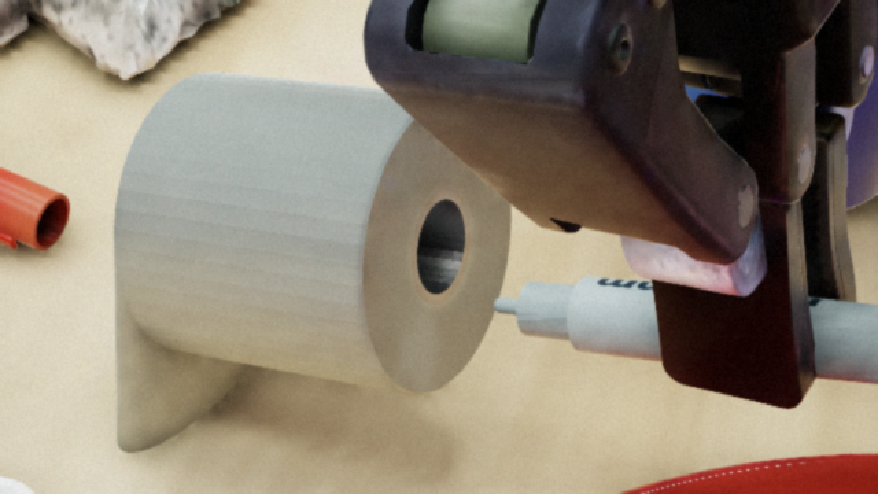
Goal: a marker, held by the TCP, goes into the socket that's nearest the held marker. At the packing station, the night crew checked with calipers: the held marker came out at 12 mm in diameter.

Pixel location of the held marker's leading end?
(494, 304)

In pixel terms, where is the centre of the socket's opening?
(441, 246)

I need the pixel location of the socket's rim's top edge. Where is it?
(448, 199)

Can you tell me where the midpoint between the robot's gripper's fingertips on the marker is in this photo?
(761, 345)

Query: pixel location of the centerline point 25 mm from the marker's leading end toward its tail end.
(633, 319)

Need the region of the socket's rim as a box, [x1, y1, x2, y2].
[417, 199, 464, 294]

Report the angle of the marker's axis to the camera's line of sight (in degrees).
59

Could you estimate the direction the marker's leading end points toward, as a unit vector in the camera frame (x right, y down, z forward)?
[-0.84, -0.07, 0.54]

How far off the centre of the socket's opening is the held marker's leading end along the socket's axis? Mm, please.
13.2 mm

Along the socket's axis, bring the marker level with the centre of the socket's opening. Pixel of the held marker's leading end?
(423, 293)

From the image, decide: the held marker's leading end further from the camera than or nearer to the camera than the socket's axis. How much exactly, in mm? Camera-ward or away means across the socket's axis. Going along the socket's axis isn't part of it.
3.7 mm nearer

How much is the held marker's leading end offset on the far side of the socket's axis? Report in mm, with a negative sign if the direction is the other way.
-3.7

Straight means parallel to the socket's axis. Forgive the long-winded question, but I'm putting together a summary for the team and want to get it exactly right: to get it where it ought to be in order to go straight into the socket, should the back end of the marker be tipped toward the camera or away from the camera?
Away

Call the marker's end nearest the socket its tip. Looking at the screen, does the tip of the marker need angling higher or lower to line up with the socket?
Higher
